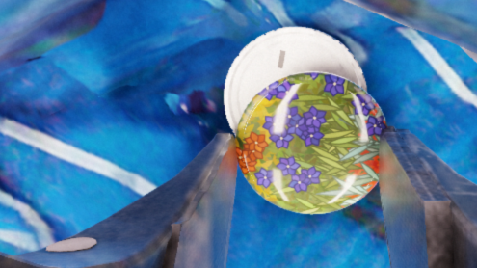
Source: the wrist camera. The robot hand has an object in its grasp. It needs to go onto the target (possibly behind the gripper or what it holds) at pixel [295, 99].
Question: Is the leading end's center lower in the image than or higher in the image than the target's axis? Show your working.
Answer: Leading end at [312, 144], target at [295, 99]
Gap along the axis ≈ 4.6 mm
Pushed straight on, it lands at [312, 140]
Its miss has a component of 40.1 px toward the bottom of the picture
Scale that way ≈ 3.36 px/mm
Offset = 40.1 / 3.36 = 11.9 mm
Answer: Lower
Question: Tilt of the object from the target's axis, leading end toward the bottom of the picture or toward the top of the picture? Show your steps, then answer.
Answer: Leading end at [312, 144]
10 mm back along its center line: [312, 160]
If it were straight, that would be at [311, 154]
The difference has a component of 5.9 px toward the bottom of the picture
At about 3.62 px/mm, that's 5.9 / 3.62 = 1.6 mm
Its rear end leans asin(1.6 / 10) = 9° that way, so its leading end points toward the top of the picture
Answer: Up
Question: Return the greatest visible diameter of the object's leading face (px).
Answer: 153 px
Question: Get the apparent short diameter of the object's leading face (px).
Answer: 139 px
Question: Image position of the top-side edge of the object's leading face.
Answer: [313, 70]
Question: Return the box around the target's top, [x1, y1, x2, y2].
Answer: [223, 27, 367, 168]
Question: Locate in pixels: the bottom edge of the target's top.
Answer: [295, 169]
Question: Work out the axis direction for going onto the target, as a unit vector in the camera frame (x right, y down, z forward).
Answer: [0.05, -0.20, 0.98]
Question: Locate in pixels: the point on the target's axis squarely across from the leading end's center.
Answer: [294, 102]
